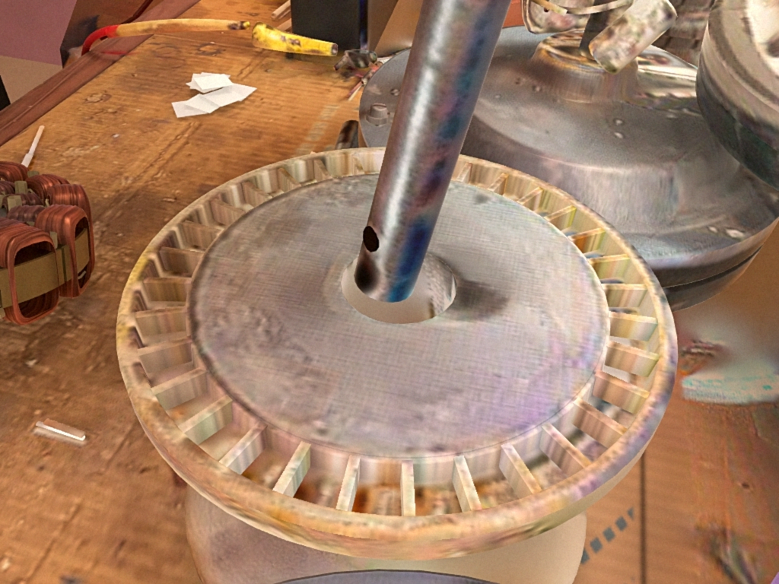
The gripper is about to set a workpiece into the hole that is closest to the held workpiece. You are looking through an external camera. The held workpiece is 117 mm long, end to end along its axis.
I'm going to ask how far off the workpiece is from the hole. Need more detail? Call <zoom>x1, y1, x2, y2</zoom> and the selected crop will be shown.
<zoom>210, 80, 530, 400</zoom>
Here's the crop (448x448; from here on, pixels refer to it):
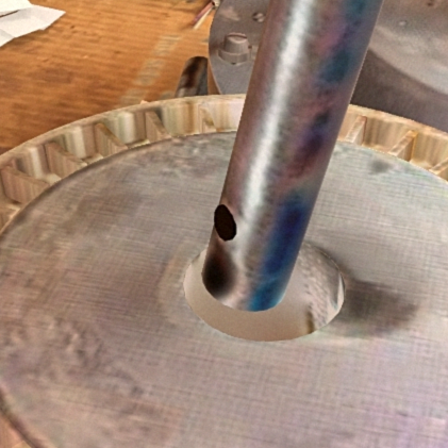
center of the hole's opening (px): [264, 284]
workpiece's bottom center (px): [243, 282]
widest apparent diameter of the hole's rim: 163 px
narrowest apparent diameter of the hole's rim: 108 px
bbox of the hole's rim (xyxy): [183, 233, 345, 341]
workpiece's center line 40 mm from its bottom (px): [307, 63]
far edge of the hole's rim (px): [266, 233]
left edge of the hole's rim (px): [183, 280]
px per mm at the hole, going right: 5.9
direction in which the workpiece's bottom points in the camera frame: [-0.22, 0.72, 0.66]
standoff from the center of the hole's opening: 4 mm
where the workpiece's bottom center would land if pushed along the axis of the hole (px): [242, 301]
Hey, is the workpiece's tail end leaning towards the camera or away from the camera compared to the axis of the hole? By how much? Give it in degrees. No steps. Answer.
0°
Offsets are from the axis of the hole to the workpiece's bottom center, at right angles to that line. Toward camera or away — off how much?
5 mm toward the camera.
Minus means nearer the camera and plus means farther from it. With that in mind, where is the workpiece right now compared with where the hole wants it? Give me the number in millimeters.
-5 mm
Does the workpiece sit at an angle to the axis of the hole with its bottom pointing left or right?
left
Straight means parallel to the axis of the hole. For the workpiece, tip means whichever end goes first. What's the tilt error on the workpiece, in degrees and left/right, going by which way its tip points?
11° left
